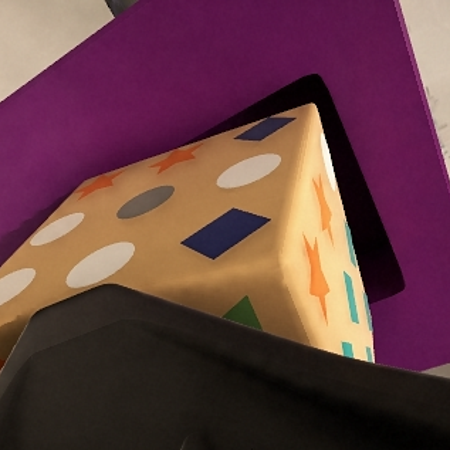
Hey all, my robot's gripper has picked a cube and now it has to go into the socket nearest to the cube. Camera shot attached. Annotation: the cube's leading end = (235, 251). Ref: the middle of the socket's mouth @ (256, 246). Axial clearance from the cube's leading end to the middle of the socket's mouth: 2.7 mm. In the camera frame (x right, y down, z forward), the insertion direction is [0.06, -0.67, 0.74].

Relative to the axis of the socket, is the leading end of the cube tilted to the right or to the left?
right

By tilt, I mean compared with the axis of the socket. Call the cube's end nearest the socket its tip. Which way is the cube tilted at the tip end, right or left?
Right

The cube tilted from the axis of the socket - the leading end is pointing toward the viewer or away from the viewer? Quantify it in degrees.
toward, 1 degree

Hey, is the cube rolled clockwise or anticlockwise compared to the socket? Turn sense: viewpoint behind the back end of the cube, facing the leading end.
clockwise

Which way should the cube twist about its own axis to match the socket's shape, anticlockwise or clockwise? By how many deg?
anticlockwise, 8 degrees
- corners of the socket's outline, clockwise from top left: (88, 198), (319, 66), (409, 290), (217, 359)
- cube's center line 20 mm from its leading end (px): (221, 299)
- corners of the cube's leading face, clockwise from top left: (82, 179), (314, 98), (371, 314), (185, 348)
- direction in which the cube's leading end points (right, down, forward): [0.14, -0.67, 0.72]
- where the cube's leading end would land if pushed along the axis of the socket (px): (236, 245)
